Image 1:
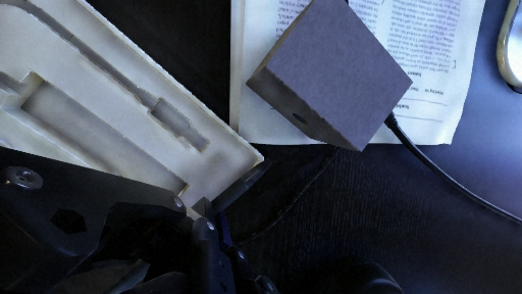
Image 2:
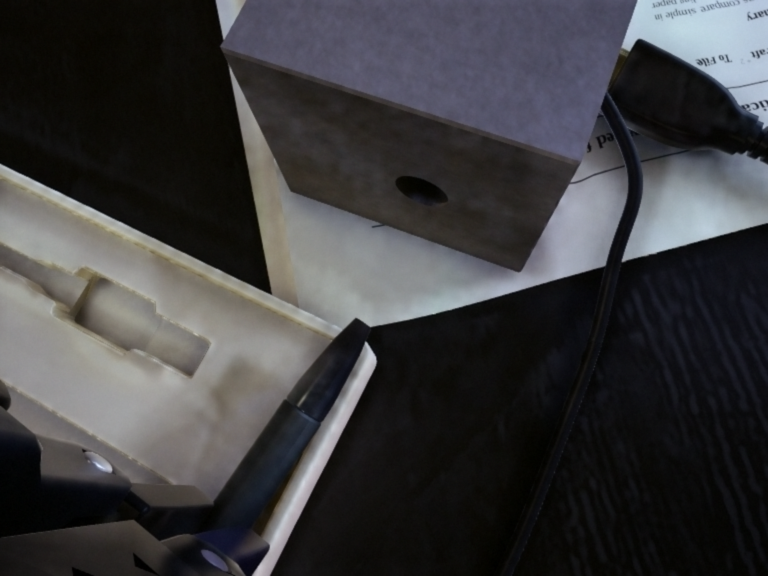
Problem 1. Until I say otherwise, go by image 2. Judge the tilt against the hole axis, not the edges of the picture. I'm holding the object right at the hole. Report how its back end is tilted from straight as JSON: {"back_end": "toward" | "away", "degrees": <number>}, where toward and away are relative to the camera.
{"back_end": "away", "degrees": 6}

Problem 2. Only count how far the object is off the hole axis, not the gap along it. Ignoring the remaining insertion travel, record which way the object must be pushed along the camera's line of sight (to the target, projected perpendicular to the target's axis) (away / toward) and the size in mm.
Away, 1.6 mm

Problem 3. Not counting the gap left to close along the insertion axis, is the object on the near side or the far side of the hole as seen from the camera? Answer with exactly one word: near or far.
near

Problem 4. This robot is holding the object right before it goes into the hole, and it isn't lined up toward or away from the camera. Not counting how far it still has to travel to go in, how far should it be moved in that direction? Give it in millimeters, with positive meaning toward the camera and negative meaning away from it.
-1.6 mm

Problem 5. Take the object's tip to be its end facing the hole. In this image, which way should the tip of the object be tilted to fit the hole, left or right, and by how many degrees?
Left, 12 degrees

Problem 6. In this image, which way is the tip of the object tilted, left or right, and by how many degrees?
Right, 12 degrees
